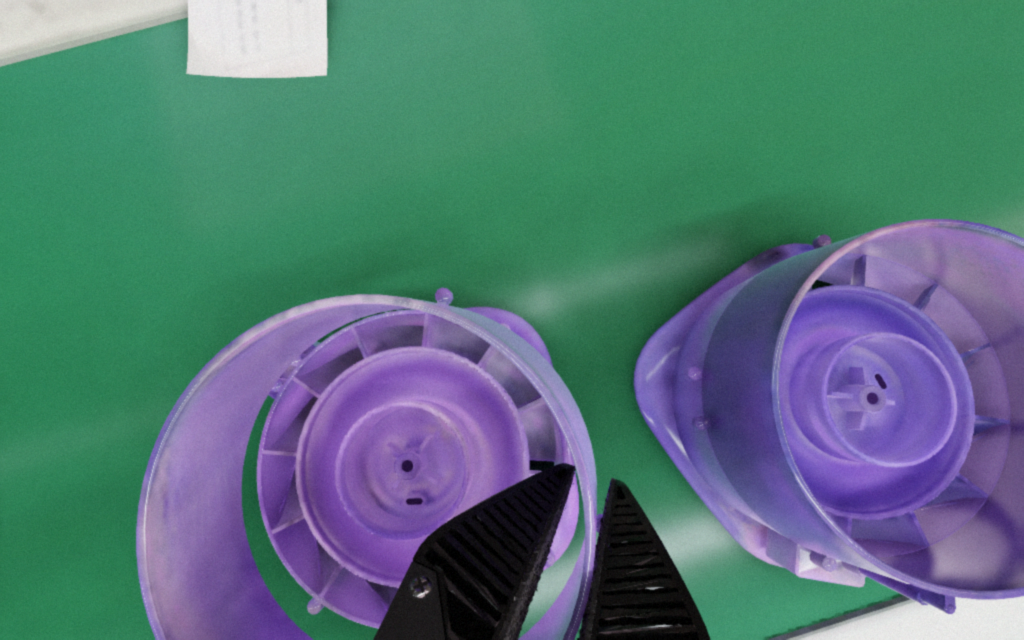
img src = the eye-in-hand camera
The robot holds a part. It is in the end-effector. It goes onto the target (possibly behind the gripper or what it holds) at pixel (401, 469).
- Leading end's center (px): (411, 484)
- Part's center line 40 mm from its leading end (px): (370, 517)
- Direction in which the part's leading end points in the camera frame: [0.07, 0.10, 0.99]
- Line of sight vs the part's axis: 19.2°
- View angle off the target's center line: 14.6°
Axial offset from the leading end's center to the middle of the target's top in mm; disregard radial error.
Unclear when looking along the axis: probably 0 to 17 mm. A side view would help.
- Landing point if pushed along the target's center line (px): (418, 478)
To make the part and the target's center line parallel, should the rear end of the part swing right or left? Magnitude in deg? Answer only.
Right, 3.7°
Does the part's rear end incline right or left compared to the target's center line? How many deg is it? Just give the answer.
Left, 3.7°
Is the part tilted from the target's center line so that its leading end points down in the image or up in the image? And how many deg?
Up, 2.8°
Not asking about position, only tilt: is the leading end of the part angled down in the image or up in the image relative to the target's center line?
Up
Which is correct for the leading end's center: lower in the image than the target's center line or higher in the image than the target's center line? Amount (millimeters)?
Lower, 3.3 mm
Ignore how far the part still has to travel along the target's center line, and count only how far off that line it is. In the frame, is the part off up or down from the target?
down
